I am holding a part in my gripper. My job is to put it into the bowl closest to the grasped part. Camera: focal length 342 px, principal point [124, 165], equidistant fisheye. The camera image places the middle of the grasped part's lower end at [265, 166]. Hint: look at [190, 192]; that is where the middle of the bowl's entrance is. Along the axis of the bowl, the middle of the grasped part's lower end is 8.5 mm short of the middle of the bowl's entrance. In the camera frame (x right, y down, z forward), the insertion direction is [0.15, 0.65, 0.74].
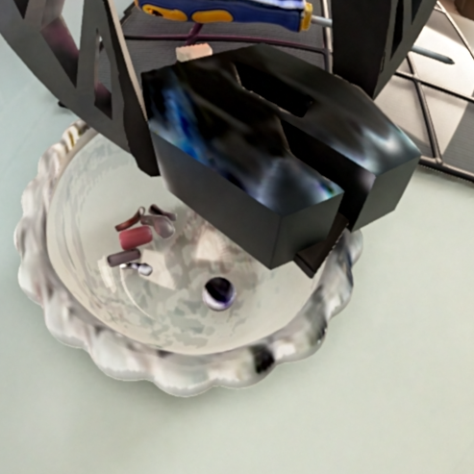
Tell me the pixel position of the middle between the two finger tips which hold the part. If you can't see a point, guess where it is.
[265, 142]
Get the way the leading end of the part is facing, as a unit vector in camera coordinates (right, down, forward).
[0.18, 0.69, 0.70]
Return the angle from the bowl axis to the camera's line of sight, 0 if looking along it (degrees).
36°
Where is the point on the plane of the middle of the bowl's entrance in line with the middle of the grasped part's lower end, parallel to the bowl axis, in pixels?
[260, 188]
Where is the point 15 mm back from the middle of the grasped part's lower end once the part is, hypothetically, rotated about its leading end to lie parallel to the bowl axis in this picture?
[276, 115]
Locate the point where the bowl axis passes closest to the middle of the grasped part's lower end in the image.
[189, 169]
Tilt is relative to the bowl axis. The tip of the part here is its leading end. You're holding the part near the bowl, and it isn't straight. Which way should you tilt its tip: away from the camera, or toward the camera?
away
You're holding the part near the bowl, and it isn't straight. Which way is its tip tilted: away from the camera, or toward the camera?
toward
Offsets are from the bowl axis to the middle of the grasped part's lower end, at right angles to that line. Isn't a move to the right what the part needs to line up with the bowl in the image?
No
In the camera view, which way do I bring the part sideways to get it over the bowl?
To the left
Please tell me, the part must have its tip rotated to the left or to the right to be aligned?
To the left.
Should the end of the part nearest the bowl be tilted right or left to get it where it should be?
left
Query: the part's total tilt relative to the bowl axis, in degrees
4°
